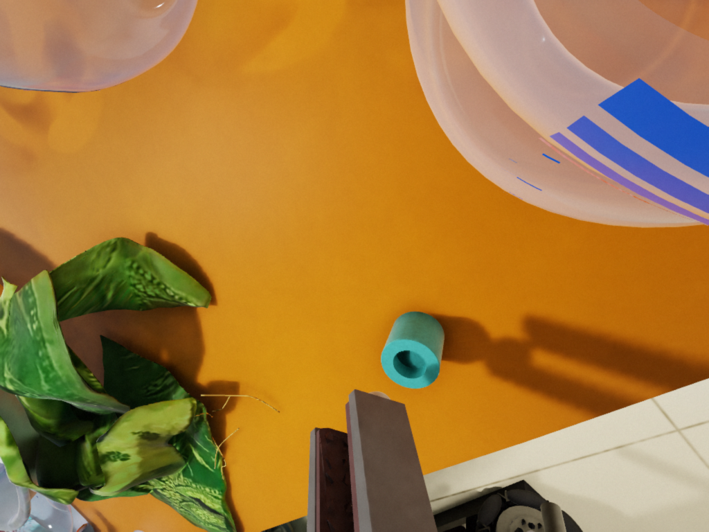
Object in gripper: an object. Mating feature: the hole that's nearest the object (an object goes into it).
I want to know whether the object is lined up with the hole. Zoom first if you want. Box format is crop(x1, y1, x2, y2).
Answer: crop(340, 330, 460, 450)
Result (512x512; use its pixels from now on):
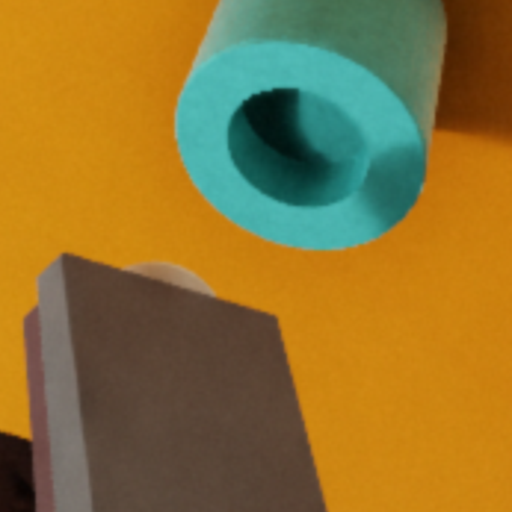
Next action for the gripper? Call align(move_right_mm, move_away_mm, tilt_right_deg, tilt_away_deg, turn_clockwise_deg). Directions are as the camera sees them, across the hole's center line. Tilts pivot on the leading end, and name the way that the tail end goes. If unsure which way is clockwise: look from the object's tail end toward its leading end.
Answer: align(6.8, -4.3, 1, 1, 0)
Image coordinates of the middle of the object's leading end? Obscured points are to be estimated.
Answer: [167, 308]
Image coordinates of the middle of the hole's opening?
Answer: [296, 148]
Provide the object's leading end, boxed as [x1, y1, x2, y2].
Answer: [102, 252, 234, 362]
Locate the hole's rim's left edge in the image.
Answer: [228, 123]
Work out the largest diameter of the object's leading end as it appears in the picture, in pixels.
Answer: 140
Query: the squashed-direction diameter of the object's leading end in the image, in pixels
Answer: 101
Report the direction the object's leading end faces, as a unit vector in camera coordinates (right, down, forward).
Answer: [0.32, -0.35, 0.88]
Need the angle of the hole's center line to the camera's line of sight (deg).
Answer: 38
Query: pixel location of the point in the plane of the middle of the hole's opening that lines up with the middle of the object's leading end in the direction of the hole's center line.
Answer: [221, 157]
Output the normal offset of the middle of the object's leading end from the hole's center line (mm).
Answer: 8.0
